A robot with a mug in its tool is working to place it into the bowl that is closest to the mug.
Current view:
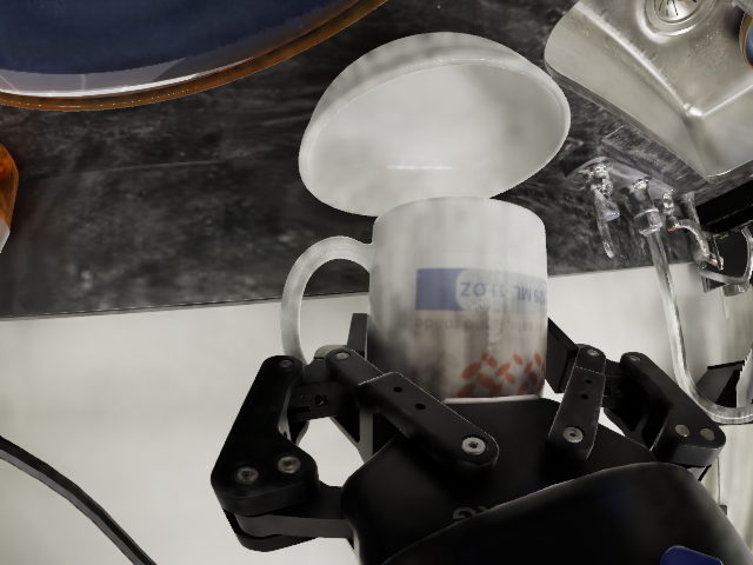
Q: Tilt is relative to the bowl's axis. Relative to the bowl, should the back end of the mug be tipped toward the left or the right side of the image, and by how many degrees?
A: Toward the right side, 12.8 degrees
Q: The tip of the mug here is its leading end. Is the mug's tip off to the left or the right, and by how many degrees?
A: The right, 12.8°
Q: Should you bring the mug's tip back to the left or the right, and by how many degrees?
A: The left, 12.8°
